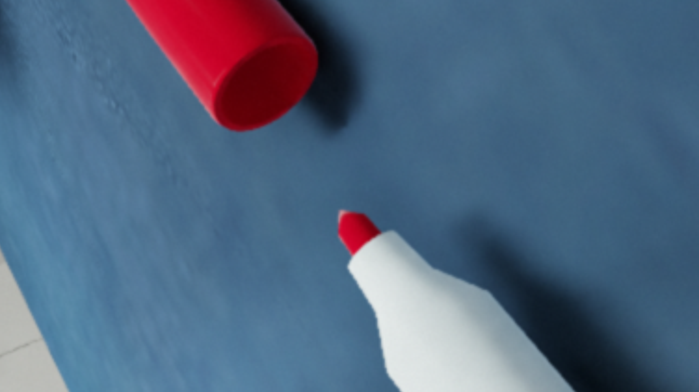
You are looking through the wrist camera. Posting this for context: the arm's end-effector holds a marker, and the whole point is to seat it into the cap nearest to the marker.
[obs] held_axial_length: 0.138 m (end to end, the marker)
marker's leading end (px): [339, 210]
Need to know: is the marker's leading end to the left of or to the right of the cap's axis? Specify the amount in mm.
2.6 mm left
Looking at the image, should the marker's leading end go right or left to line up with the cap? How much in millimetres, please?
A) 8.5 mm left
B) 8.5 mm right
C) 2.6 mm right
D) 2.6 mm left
C
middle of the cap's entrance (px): [267, 86]
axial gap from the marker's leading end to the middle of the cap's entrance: 22.5 mm
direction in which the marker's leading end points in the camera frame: [-0.59, -0.73, 0.35]
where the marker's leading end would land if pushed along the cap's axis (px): [240, 83]
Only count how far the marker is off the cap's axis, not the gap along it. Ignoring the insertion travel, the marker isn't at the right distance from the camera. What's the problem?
It's too close to the camera.
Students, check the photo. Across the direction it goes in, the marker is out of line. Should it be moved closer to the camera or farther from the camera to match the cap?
Farther
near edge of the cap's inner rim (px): [247, 60]
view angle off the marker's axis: 67°
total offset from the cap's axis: 5.0 mm
